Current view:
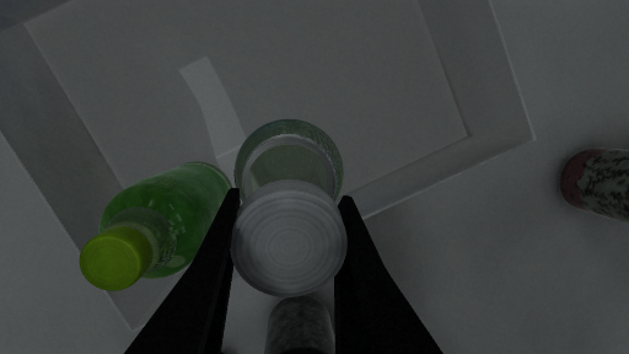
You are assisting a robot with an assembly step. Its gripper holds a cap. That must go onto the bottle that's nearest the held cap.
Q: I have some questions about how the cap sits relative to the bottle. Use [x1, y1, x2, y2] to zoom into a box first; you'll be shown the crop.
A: [190, 90, 440, 340]
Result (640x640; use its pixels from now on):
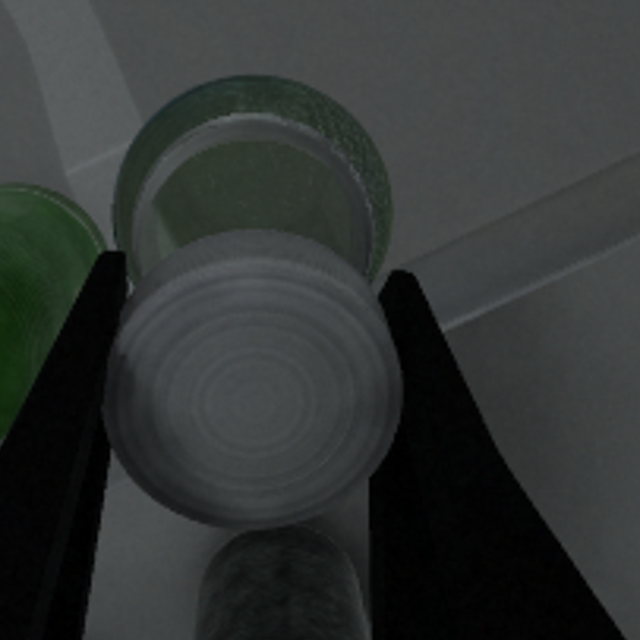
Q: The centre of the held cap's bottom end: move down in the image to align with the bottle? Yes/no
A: No
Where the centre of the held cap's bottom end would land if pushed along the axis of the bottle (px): [254, 343]
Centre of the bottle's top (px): [254, 253]
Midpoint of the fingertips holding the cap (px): [257, 277]
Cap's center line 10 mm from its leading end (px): [254, 394]
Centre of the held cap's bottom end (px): [253, 360]
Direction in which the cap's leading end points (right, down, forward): [-0.09, -0.29, 0.95]
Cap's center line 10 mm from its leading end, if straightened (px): [253, 385]
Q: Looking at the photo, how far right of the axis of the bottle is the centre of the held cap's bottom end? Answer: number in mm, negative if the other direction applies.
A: -0.2
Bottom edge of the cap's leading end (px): [255, 480]
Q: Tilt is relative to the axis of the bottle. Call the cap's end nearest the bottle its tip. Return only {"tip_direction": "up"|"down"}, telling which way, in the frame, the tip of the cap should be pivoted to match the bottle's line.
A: {"tip_direction": "down"}
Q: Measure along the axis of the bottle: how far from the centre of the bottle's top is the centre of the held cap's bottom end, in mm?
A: Hard to tell from nearly end-on: about 0 to 11 mm. A look from the side would settle it.
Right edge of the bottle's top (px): [367, 251]
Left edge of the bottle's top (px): [138, 254]
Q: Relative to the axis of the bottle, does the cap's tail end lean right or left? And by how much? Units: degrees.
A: Right, 1°
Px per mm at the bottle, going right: 6.6
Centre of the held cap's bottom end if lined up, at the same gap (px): [253, 264]
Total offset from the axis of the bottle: 14.3 mm
